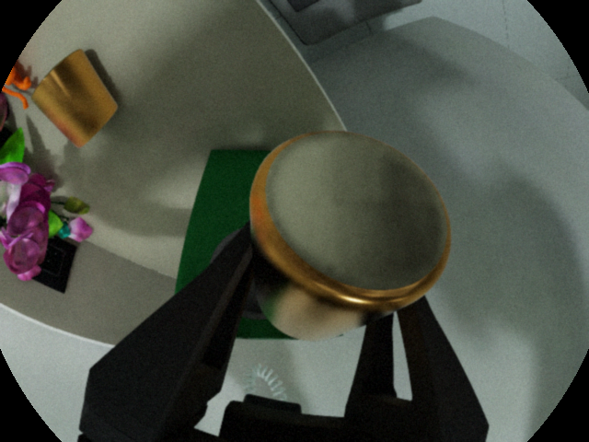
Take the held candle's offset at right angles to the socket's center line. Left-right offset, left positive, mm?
-28.7 mm
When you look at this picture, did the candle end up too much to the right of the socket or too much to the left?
right
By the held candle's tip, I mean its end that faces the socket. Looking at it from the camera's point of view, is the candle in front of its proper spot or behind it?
front
